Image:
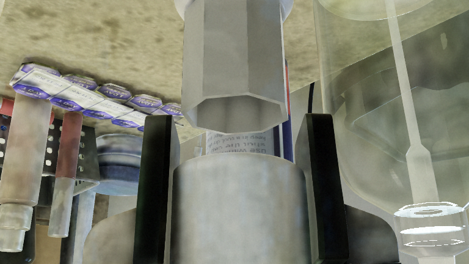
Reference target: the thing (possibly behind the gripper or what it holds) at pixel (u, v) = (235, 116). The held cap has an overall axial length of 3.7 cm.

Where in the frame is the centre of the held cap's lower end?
(238, 173)
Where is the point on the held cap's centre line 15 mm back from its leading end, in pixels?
(238, 229)
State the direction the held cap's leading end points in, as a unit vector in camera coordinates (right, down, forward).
[0.00, -0.91, 0.42]
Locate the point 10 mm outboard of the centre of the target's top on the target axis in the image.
(236, 150)
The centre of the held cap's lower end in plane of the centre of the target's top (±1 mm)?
No
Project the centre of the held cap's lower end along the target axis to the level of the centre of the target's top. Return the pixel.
(237, 119)
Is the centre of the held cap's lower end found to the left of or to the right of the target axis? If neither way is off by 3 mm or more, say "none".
none
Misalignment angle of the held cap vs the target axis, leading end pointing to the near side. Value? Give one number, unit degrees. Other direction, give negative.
-4
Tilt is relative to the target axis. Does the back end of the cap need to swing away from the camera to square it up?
Yes
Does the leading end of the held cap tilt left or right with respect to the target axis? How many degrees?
0 deg
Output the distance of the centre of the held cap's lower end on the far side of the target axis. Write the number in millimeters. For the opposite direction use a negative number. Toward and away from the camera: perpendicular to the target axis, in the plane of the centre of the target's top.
2.2
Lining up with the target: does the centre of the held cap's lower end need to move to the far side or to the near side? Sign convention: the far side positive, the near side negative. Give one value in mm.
-2.2
